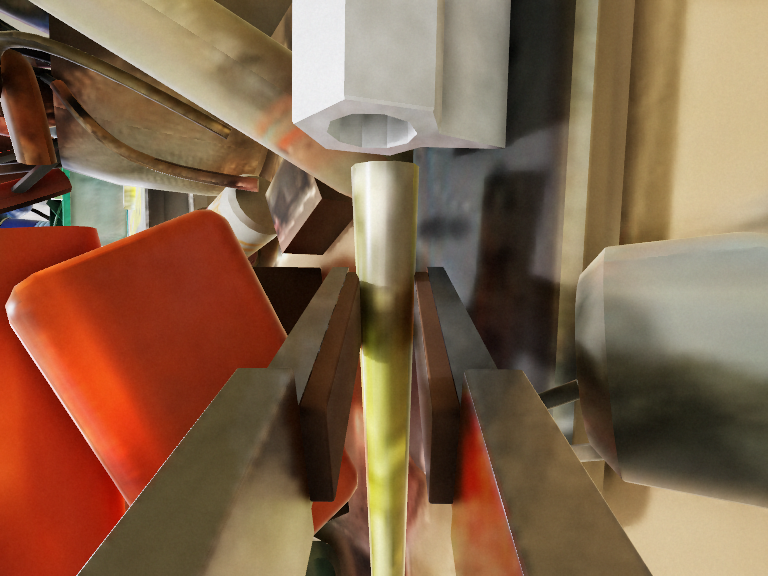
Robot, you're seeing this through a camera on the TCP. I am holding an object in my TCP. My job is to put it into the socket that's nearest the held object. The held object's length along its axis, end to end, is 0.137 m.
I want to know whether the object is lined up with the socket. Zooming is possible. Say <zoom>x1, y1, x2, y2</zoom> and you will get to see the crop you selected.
<zoom>210, 90, 620, 500</zoom>
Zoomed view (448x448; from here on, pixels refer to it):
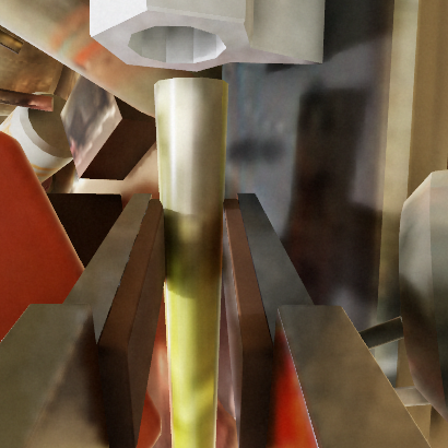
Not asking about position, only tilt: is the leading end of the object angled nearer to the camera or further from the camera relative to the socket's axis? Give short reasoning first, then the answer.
If it were straight, the object would be seen about 75° from end-on
It's seen about 82° from end-on
Its rear end leans 82 - 75 = 7° further from the camera, so its leading end points nearer to the camera
So: nearer
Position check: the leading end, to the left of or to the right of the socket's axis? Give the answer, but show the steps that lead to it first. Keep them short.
Leading end at (191, 84), socket at (176, 46)
Gap along the axis ≈ 7.8 mm
Pushed straight in, it lands at (192, 42)
Its miss has a component of 15.1 px to the right
Scale that way ≈ 5.12 px/mm
Offset = 15.1 / 5.12 = 2.9 mm
So: right
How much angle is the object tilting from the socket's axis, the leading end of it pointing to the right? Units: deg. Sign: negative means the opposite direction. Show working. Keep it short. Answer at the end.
Leading end at (191, 84)
50 mm back along its center line: (192, 326)
If it were straight, that would be at (186, 337)
The difference has a component of 7.0 px to the right
At about 4.81 px/mm, that's 7.0 / 4.81 = 1.5 mm
Its rear end leans asin(1.5 / 50) = 2° that way, so its leading end points to the left
So: -2
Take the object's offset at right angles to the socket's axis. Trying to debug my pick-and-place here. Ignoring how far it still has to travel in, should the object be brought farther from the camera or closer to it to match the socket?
Farther
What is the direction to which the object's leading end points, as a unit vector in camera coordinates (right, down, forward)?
[-0.01, -0.99, -0.17]
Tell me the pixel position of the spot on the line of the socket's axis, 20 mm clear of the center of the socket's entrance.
(175, 148)
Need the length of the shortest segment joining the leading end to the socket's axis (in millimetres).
3.8 mm
